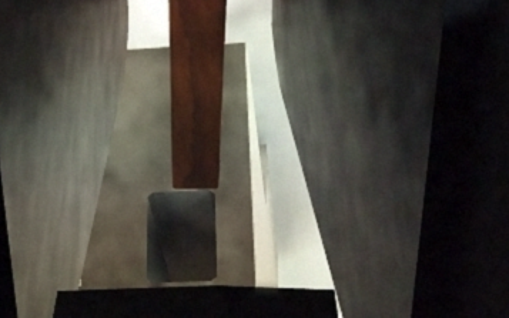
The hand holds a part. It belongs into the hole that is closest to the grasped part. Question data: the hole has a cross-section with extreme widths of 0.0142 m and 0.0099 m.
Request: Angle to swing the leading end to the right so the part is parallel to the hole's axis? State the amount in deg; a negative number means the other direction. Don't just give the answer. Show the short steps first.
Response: Leading end at (194, 172)
30 mm back along its center line: (195, 18)
If it were straight, that would be at (167, 40)
The difference has a component of 32.6 px to the right
At about 9.08 px/mm, that's 32.6 / 9.08 = 3.6 mm
Its rear end leans asin(3.6 / 30) = 7° that way, so its leading end points to the left
Answer: +7
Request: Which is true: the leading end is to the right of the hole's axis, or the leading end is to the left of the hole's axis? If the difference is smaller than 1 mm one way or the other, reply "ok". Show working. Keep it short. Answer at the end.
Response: Leading end at (194, 172), hole at (181, 235)
Gap along the axis ≈ 21.8 mm
Pushed straight in, it lands at (210, 246)
Its miss has a component of 25.4 px to the right
Scale that way ≈ 7.0 px/mm
Offset = 25.4 / 7.0 = 3.6 mm
Answer: Right
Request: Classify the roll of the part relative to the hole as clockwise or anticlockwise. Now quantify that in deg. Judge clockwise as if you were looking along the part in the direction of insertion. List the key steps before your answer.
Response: Across its leading end, its midline runs from (171, 173) to (218, 172)
Matched to the hole, that would run from (171, 172) to (218, 173)
So it's rolled about 1° anticlockwise
Answer: Anticlockwise, 1 deg
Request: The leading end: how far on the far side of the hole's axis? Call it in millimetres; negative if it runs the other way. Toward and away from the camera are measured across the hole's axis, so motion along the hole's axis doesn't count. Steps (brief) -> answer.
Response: Leading end at (194, 172), hole at (181, 235)
Gap along the axis ≈ 21.8 mm
Pushed straight in, it lands at (210, 246)
Its miss has a component of 17.2 px nearer to the camera
Scale that way ≈ 6.45 px/mm
Offset = 17.2 / 6.45 = 2.7 mm
Answer: -2.7
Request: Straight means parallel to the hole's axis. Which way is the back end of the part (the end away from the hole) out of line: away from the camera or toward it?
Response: Away from the camera
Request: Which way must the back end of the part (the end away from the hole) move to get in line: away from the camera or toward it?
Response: Toward it
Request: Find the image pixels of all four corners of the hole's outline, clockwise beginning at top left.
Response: (147, 192), (214, 189), (217, 280), (146, 282)
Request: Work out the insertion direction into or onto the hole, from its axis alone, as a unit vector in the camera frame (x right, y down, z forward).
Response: [0.17, 0.61, 0.78]
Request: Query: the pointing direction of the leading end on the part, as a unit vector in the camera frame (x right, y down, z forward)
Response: [0.06, 0.69, 0.72]
